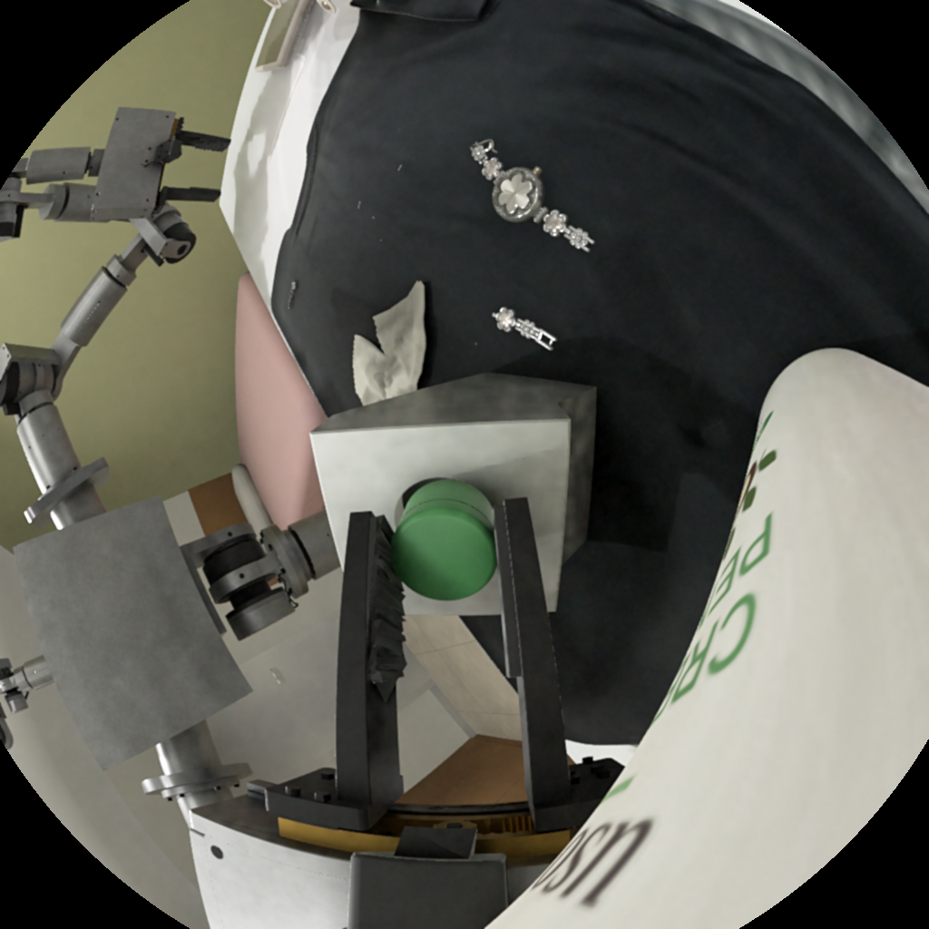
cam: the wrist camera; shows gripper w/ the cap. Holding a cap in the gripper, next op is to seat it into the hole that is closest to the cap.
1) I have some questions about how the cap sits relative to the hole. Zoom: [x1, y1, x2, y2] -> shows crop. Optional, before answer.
[330, 430, 550, 650]
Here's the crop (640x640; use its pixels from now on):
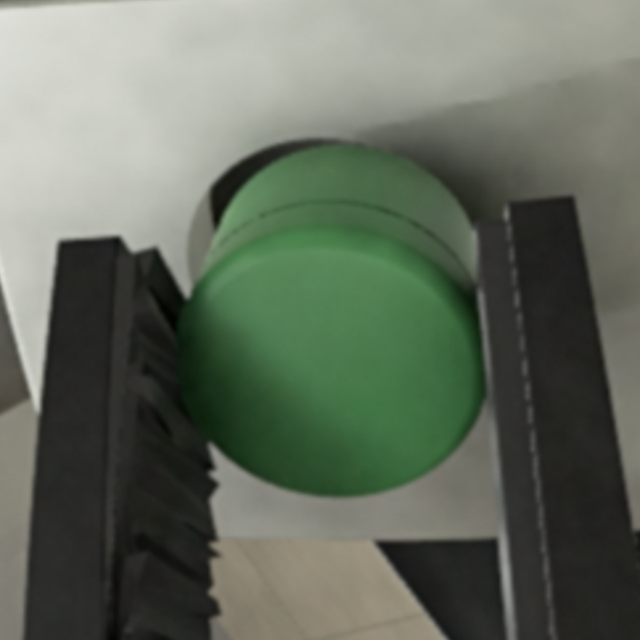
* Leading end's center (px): [346, 269]
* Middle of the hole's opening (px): [326, 267]
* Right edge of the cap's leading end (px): [477, 290]
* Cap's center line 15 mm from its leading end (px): [337, 329]
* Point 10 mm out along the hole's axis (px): [319, 312]
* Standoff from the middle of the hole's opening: 3 mm
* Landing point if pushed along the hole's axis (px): [348, 256]
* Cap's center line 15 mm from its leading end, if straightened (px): [336, 341]

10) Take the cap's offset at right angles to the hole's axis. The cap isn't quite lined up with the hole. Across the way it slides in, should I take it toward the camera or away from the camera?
away

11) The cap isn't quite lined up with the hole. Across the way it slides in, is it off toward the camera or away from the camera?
toward

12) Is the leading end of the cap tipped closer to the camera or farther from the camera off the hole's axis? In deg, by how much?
6° farther

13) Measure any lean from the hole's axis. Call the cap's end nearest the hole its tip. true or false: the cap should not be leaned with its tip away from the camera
true
